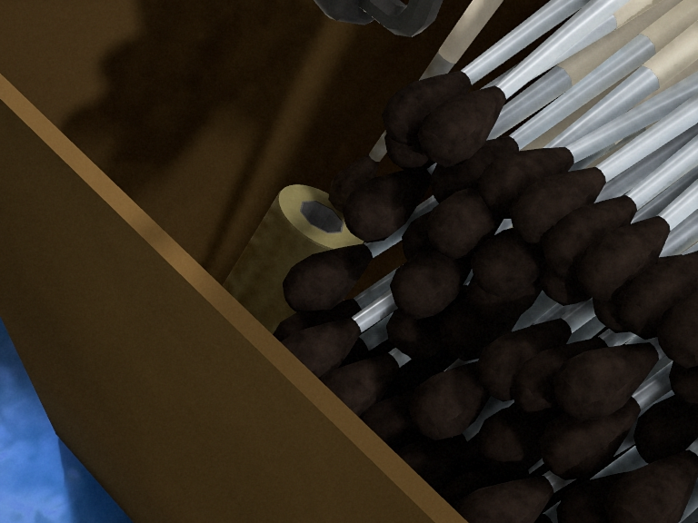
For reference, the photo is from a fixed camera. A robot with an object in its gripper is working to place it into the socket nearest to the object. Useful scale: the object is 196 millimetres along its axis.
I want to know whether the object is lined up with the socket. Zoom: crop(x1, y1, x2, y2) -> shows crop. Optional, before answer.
crop(250, 110, 410, 270)
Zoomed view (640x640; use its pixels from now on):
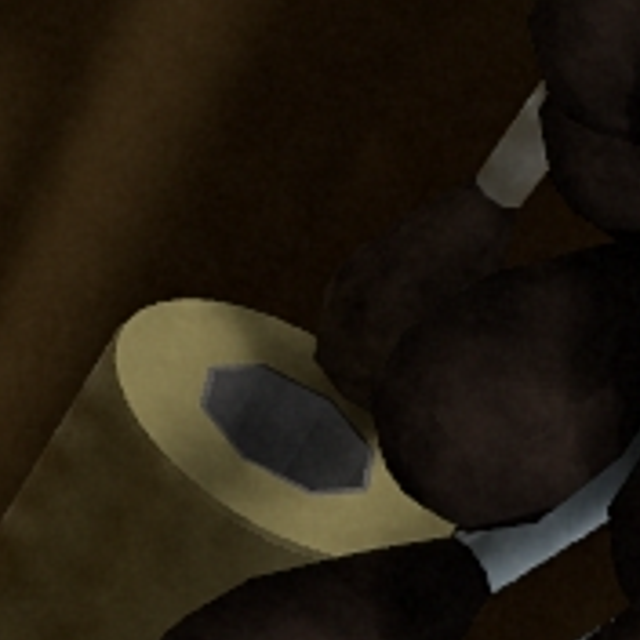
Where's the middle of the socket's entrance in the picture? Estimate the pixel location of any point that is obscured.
(288,429)
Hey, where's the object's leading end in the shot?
(353,391)
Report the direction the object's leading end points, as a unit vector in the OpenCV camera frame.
[-0.53, 0.71, 0.46]
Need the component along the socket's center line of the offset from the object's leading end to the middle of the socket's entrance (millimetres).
2.1
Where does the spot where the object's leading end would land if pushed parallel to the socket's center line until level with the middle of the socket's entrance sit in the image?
(340,412)
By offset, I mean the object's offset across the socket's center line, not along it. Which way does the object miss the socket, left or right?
right
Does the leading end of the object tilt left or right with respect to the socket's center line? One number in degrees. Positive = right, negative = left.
-3.0
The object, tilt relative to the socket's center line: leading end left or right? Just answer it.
left
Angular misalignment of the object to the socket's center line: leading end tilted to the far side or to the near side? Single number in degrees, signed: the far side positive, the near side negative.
-2.7
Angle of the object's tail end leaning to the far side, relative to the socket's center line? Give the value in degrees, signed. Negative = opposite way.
+2.7
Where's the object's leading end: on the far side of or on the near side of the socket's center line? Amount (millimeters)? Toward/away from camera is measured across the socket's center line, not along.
6.3 mm to the far side
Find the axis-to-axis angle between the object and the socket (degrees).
4.0
